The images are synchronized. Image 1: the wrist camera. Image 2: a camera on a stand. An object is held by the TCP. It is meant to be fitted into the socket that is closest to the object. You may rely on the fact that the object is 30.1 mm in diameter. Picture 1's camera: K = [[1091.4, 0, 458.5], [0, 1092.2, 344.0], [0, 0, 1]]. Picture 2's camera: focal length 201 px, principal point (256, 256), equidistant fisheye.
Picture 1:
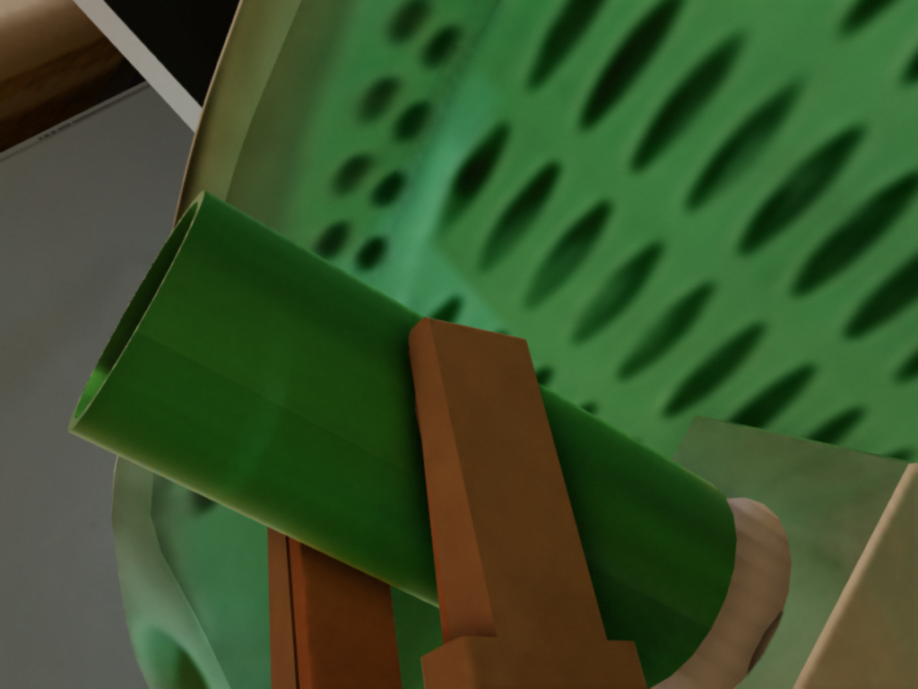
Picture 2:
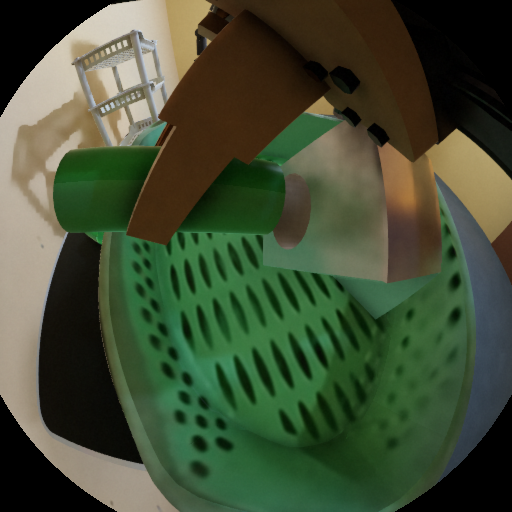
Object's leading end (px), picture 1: (654, 581)
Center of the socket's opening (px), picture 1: (699, 602)
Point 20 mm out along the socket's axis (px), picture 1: (592, 537)
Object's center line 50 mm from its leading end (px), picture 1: (334, 413)
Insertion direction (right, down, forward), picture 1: [0.79, 0.52, 0.33]
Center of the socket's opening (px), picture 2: (288, 211)
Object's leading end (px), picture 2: (265, 197)
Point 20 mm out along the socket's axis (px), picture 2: (243, 206)
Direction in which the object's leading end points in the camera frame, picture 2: [0.91, 0.00, 0.41]
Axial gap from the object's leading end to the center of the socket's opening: 11 mm
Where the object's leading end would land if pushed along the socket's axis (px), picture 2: (288, 201)
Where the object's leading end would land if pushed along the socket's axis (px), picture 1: (713, 617)

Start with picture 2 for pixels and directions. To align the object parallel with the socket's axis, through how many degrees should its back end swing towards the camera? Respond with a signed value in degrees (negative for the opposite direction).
-3

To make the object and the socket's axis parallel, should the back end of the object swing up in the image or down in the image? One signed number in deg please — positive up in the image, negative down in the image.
-1

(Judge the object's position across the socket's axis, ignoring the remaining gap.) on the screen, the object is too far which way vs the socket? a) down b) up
b
